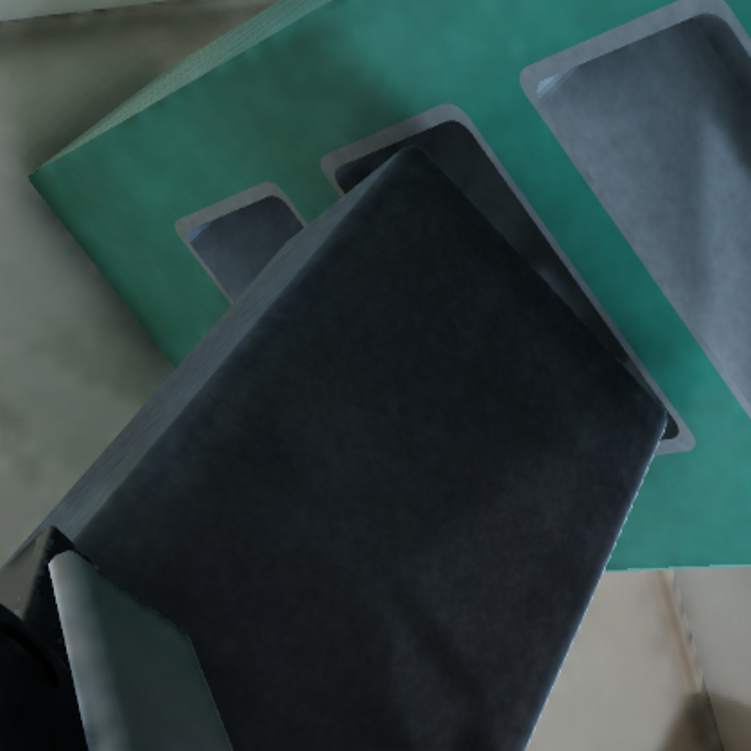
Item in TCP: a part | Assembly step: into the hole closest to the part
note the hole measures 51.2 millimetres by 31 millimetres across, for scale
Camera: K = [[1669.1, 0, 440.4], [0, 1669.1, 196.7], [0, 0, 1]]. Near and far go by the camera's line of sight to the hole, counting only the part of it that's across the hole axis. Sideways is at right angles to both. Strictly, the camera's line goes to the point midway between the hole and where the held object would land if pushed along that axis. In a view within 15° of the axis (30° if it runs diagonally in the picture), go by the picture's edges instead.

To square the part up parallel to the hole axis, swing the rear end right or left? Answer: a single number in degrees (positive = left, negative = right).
+7
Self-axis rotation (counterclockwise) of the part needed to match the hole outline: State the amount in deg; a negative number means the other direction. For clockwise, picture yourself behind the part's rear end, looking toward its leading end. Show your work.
Across its leading end, its midline runs from (350, 190) to (601, 455)
Matched to the hole, that would run from (368, 178) to (581, 464)
So it's rolled about 8° counterclockwise
Answer: -8
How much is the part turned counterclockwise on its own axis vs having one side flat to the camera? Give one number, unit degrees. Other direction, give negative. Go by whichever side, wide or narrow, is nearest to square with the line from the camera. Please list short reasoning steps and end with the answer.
Across its leading end, its midline runs from (350, 190) to (601, 455)
Square to the camera, that would run from (322, 223) to (634, 426)
So it's rolled about 18° clockwise
Answer: -18
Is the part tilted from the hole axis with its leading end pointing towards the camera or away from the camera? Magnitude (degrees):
away, 17°
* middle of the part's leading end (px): (477, 324)
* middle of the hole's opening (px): (501, 299)
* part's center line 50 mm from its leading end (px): (311, 581)
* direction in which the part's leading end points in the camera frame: [0.37, -0.49, 0.79]
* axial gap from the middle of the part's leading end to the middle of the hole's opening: 5.2 mm
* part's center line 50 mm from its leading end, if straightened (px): (223, 594)
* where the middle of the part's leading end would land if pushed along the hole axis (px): (500, 300)
